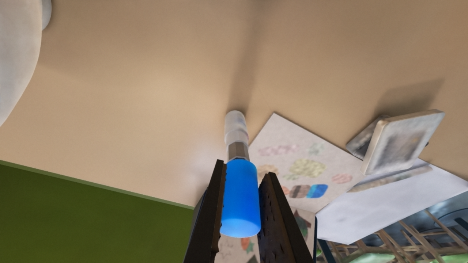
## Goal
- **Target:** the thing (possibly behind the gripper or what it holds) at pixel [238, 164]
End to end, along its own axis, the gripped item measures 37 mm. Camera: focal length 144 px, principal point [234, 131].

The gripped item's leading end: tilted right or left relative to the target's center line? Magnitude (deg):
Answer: right, 6.4°
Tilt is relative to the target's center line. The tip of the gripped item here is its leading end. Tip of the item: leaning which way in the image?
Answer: Right
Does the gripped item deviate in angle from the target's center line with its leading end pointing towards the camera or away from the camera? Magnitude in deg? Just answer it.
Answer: towards, 2.0°
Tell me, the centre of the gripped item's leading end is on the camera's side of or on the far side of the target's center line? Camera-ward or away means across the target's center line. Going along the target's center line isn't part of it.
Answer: camera's side
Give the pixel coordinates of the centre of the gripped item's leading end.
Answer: [240, 170]
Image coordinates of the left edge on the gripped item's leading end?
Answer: [223, 170]
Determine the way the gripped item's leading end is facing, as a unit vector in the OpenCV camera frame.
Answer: [0.07, -0.57, 0.82]
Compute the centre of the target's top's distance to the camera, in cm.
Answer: 12.2 cm
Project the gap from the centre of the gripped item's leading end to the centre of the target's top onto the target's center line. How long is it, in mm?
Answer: 13.3 mm
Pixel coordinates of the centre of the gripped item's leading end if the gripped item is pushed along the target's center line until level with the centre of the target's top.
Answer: [238, 157]
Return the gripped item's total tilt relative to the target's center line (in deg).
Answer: 6.7°
